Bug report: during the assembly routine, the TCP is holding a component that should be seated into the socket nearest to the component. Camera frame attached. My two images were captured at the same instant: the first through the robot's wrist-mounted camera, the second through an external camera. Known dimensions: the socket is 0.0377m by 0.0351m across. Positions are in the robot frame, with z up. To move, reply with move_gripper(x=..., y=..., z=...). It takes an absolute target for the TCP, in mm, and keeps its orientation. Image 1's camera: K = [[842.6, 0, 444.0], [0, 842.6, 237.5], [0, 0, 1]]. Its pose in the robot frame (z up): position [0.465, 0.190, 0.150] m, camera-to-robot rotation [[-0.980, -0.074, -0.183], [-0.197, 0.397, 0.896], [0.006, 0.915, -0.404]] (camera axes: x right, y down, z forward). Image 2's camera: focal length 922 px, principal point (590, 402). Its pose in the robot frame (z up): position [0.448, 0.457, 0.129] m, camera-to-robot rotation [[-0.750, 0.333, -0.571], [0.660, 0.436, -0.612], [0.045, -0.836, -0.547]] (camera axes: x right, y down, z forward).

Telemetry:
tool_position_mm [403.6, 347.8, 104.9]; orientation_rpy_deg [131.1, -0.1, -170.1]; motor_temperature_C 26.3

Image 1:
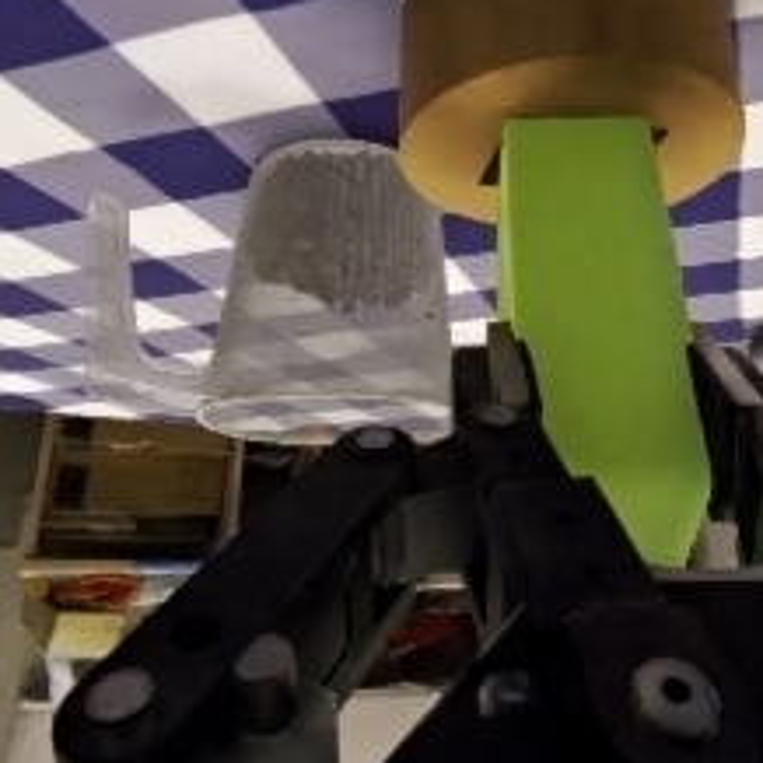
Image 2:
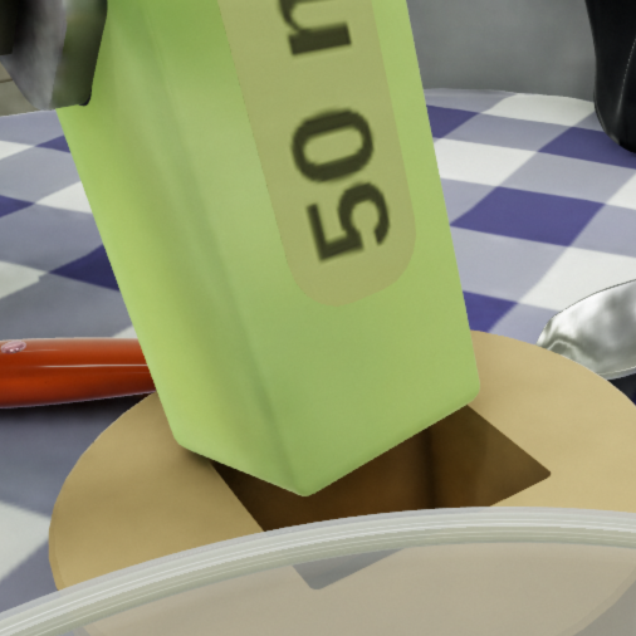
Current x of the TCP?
403.6
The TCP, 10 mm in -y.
move_gripper(x=403.6, y=337.8, z=104.9)
